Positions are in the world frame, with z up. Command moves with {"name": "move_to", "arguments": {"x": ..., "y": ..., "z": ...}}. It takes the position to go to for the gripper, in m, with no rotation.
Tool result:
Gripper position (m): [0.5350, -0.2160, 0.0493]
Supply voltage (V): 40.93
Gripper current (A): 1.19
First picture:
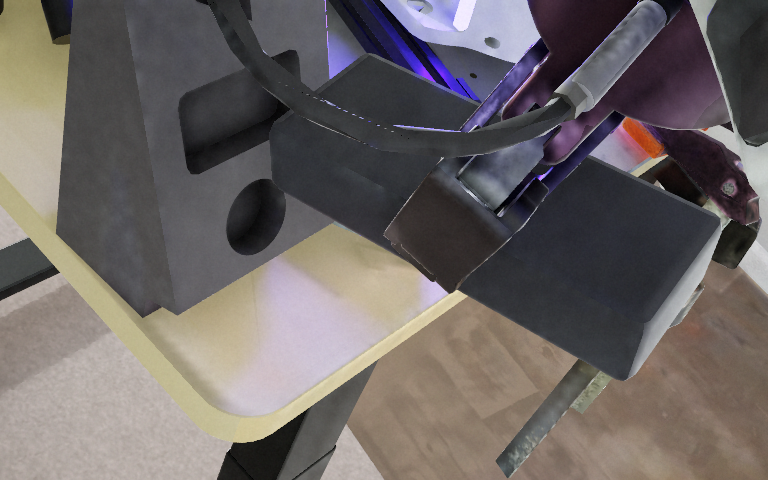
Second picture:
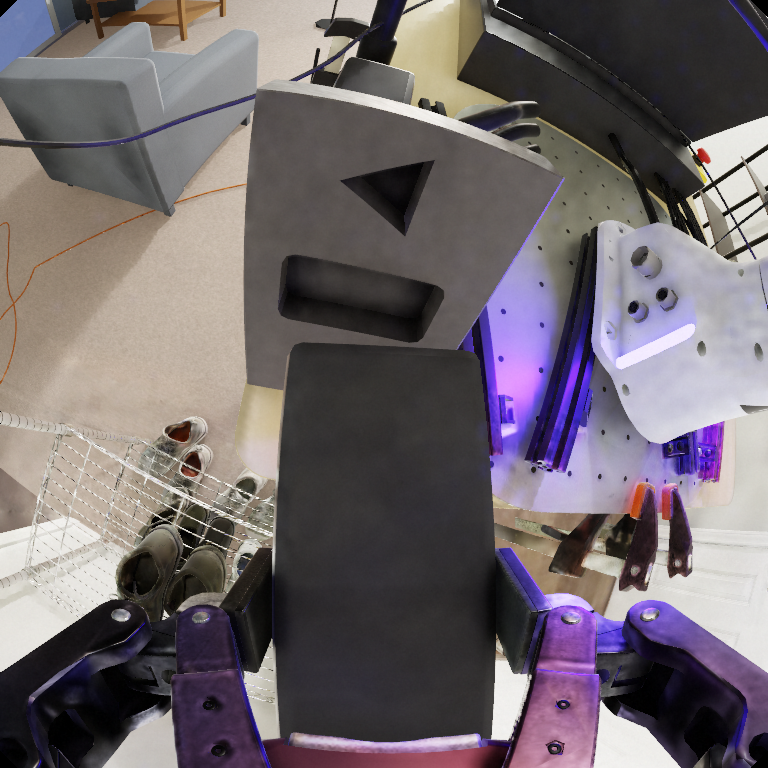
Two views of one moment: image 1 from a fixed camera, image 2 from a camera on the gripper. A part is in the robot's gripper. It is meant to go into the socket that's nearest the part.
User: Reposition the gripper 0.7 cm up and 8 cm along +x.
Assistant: {"name": "move_to", "arguments": {"x": 0.6150, "y": -0.2160, "z": 0.0563}}

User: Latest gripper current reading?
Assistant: 1.19 A
